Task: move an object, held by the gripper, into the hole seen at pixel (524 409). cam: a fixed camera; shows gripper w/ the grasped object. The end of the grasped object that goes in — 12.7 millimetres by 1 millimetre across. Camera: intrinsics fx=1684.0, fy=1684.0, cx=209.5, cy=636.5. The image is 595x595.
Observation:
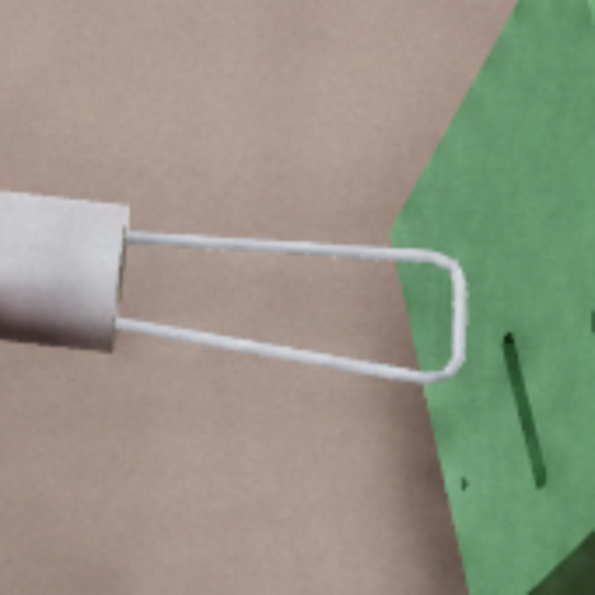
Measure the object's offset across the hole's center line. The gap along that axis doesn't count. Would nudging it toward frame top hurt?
Yes

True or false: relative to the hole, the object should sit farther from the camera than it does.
False

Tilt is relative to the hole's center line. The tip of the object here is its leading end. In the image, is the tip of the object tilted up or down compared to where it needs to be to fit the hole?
down

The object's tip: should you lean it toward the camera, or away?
away
